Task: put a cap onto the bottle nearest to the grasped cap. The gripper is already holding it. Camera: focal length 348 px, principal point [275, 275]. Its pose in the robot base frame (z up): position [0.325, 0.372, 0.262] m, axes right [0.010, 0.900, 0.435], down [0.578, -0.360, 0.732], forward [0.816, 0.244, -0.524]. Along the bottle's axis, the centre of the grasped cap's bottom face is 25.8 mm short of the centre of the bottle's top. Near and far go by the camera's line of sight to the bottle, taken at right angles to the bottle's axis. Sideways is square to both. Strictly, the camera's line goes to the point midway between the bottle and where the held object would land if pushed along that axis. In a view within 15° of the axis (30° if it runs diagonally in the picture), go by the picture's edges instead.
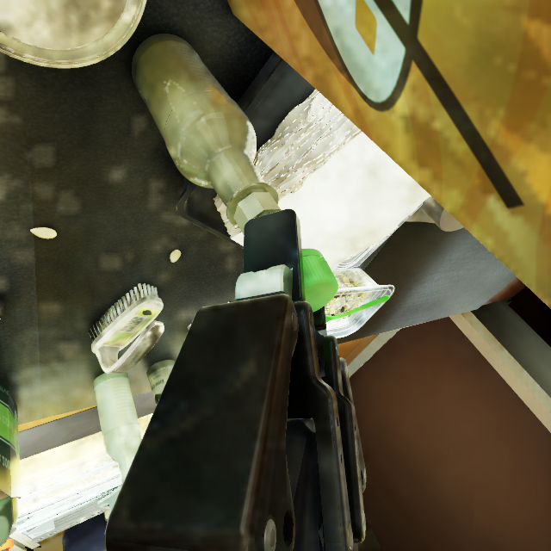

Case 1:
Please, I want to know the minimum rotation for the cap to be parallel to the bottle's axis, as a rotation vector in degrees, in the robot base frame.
[-5, -2, 0]
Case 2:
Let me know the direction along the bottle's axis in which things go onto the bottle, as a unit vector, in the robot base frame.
[0.00, 0.00, -1.00]
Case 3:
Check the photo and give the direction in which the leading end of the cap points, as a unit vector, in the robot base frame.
[-0.04, 0.09, -1.00]
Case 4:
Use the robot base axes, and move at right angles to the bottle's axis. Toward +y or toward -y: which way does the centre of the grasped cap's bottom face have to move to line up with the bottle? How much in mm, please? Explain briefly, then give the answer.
Move to the right ≈ -0.3 mm, along [-0.34, 0.94, 0.00]
Move away from the viewer ≈ -0.9 mm, along [0.94, 0.34, 0.00]
y: -0.3 × 0.94 + -0.9 × 0.34 = -0.6 mm
Final answer: -y, 0.6 mm
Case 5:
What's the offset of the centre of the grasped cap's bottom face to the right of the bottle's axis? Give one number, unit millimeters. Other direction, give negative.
0.3
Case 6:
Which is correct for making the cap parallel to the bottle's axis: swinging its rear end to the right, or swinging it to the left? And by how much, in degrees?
right, 6 deg
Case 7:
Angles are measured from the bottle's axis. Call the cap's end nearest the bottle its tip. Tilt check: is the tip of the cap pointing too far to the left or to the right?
right
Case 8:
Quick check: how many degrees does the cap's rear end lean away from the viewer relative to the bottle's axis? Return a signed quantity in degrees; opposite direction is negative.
0
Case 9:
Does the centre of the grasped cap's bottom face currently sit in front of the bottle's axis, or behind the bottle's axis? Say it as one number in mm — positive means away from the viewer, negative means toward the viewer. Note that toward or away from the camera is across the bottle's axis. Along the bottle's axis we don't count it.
0.9
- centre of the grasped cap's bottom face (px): [293, 269]
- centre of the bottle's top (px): [265, 227]
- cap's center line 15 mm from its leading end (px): [308, 299]
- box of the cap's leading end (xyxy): [263, 248, 322, 288]
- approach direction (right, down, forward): [-0.43, -0.73, 0.52]
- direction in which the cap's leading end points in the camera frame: [-0.35, -0.78, 0.51]
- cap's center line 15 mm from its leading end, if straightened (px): [311, 297]
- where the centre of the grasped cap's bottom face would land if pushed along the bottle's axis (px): [267, 227]
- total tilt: 6 deg
